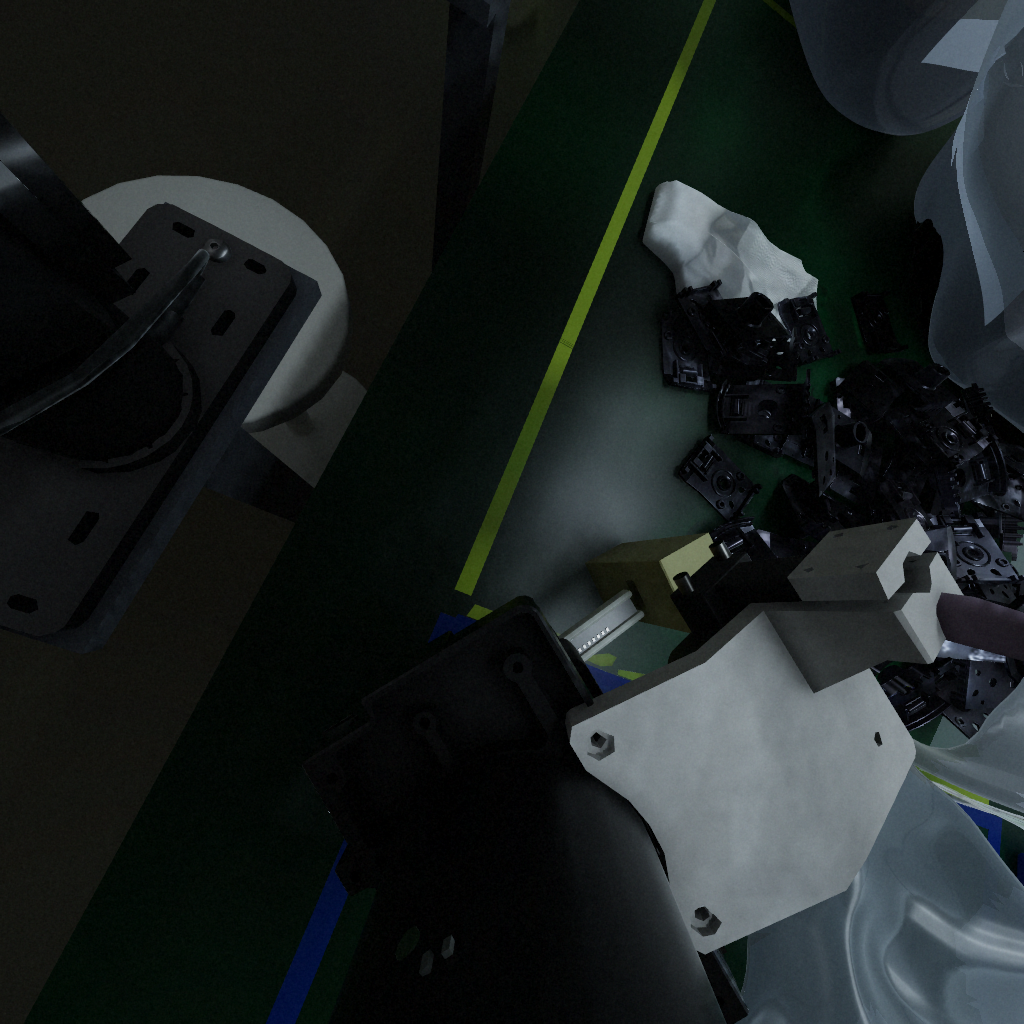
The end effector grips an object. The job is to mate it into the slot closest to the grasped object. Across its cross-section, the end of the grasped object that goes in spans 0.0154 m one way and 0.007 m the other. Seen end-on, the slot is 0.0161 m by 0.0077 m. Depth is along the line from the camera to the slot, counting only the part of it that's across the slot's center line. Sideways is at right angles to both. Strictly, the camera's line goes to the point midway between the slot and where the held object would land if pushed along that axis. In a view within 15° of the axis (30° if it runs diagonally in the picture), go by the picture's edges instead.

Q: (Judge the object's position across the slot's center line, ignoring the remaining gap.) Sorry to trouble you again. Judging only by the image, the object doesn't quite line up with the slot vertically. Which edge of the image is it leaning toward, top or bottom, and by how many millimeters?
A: Bottom, 2.6 mm
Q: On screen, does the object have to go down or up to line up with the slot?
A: Up
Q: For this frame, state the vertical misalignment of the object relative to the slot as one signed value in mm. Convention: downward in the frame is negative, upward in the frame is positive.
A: -2.6 mm
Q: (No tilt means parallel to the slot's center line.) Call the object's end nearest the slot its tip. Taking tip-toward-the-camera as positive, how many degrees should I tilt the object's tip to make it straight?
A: -3 degrees
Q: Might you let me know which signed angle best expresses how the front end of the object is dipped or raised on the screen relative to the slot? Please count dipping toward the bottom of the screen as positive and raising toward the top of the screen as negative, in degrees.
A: -5°
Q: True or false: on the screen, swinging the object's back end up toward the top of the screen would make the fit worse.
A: False
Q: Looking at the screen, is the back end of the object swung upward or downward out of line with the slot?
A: downward
